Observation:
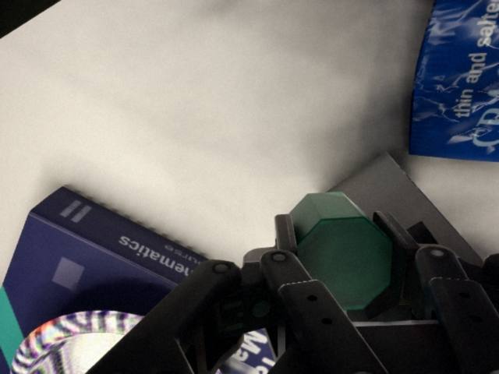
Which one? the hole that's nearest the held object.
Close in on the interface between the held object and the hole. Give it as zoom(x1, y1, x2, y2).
zoom(249, 124, 499, 374)
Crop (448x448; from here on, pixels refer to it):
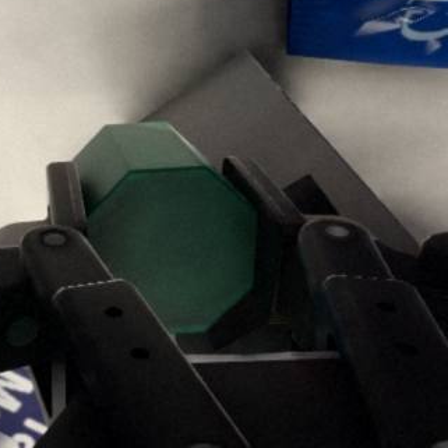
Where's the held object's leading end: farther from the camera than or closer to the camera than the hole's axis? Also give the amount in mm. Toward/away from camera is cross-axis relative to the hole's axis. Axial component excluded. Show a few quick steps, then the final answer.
Leading end at x=207, y=267, hole at x=265, y=255
Gap along the axis ≈ 9.4 mm
Pushed straight in, it lands at x=228, y=293
Its miss has a component of 9.7 px closer to the camera
Scale that way ≈ 2.63 px/mm
Offset = 9.7 / 2.63 = 3.7 mm
So: 3.7 mm closer
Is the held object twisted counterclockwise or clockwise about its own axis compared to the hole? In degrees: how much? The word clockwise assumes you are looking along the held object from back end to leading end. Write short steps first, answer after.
Across its leading end, its midline runs from x=179, y=294 to x=235, y=240
Matched to the hole, that would run from x=178, y=291 to x=236, y=242
So it's rolled about 8° counterclockwise
So: 8° counterclockwise
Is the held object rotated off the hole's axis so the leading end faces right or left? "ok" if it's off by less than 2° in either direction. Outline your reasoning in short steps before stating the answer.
Leading end at x=207, y=267
30 mm back along its center line: x=115, y=188
If it were straight, that would be at x=134, y=177
The difference has a component of 22.2 px left
At about 4.37 px/mm, that's 22.2 / 4.37 = 5.1 mm
Its back end leans asin(5.1 / 30) = 10° that way, so its leading end points right
So: right
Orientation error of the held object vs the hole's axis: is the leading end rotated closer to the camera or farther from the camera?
closer
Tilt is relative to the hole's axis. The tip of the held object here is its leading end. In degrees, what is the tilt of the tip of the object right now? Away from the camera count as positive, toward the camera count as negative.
-5°
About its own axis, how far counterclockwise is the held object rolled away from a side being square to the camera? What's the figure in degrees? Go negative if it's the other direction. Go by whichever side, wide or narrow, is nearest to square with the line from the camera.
-9
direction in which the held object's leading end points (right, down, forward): [0.75, 0.64, 0.14]
